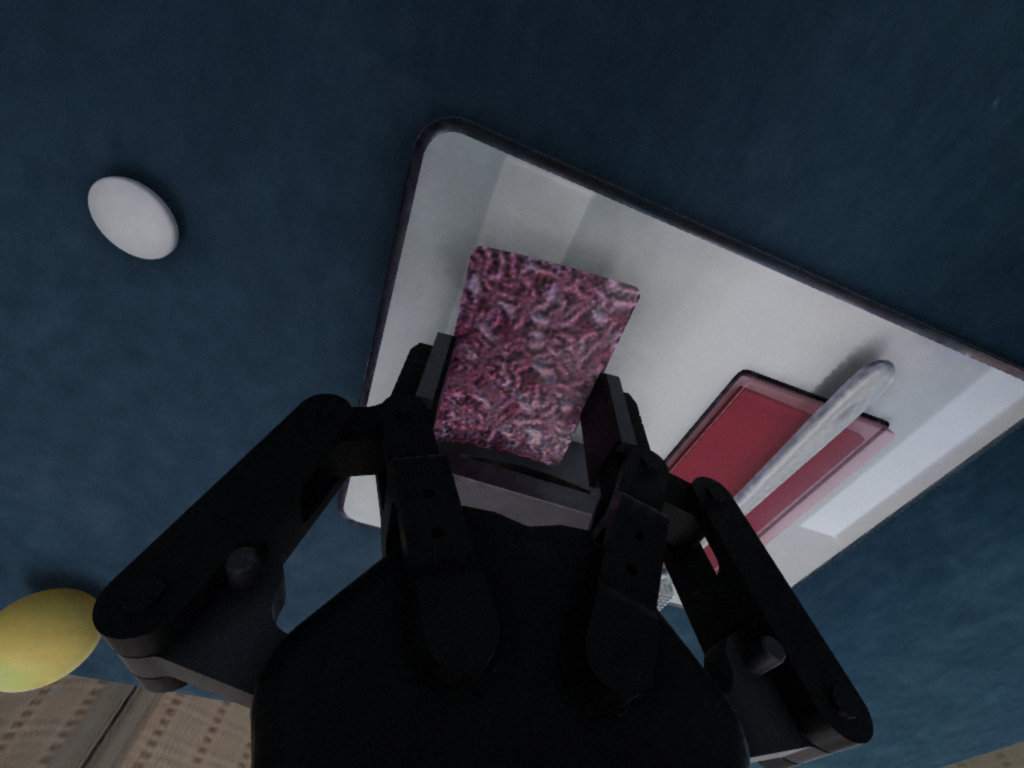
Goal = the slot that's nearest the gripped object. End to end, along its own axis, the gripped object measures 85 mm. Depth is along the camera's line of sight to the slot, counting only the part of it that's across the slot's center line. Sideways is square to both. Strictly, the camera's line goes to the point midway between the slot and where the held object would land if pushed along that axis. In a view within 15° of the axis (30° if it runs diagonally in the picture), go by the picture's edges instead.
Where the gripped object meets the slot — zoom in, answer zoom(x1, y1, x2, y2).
zoom(310, 230, 690, 610)
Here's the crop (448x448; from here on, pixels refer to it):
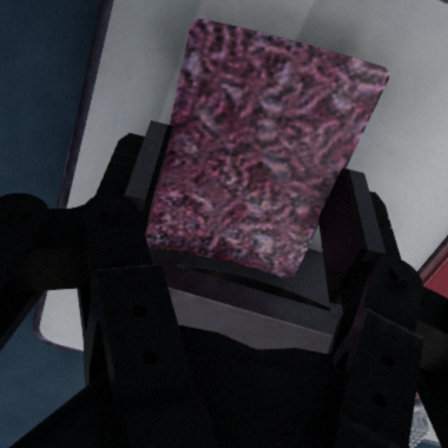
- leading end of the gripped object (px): [219, 261]
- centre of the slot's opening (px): [259, 285]
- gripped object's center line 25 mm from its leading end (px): [237, 210]
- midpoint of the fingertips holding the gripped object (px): [250, 176]
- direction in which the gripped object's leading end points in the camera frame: [-0.26, 0.77, 0.58]
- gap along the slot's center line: 3.3 mm
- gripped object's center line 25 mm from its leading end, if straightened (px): [244, 210]
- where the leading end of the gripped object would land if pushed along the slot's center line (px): [216, 267]

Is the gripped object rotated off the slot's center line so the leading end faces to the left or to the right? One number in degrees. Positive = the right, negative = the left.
5

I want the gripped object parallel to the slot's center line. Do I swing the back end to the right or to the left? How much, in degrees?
5° right

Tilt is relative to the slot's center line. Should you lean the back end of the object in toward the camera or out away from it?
away

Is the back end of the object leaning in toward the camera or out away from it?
toward
